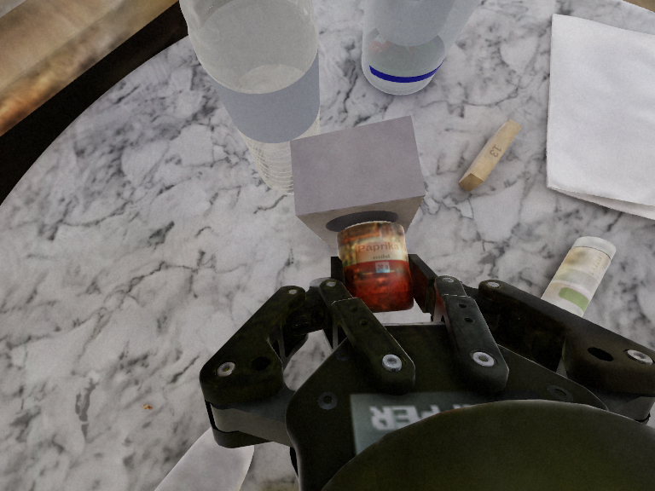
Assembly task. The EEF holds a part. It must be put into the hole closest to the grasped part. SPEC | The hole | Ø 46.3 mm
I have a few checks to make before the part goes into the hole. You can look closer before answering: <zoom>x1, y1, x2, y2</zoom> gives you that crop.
<zoom>290, 170, 460, 340</zoom>
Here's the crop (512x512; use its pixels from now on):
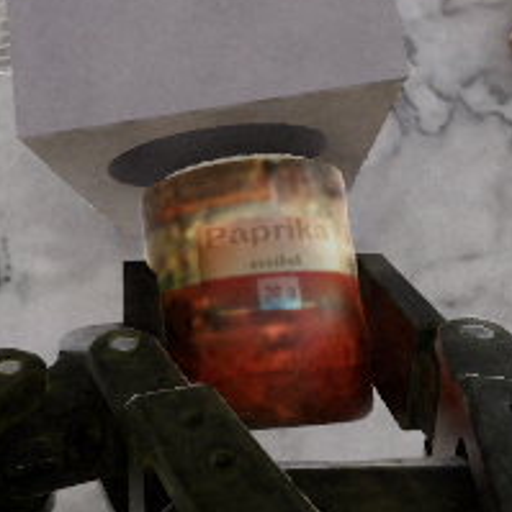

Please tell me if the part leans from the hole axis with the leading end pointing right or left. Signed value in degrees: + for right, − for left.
0

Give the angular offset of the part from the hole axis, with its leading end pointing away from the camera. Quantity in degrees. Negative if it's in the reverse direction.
4

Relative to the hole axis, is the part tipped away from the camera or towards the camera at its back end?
towards

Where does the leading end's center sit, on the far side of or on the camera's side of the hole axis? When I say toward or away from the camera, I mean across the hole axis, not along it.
far side

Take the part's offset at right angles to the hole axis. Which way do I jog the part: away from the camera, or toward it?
toward
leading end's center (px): [237, 180]
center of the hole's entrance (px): [216, 160]
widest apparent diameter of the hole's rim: 223 px
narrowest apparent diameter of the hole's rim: 58 px
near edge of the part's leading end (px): [234, 150]
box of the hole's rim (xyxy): [107, 123, 328, 188]
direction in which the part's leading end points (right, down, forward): [-0.08, -0.96, 0.26]
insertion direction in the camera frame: [-0.10, -0.98, 0.19]
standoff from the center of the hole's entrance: 1.9 mm
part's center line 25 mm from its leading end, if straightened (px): [252, 289]
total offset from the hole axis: 13.2 mm
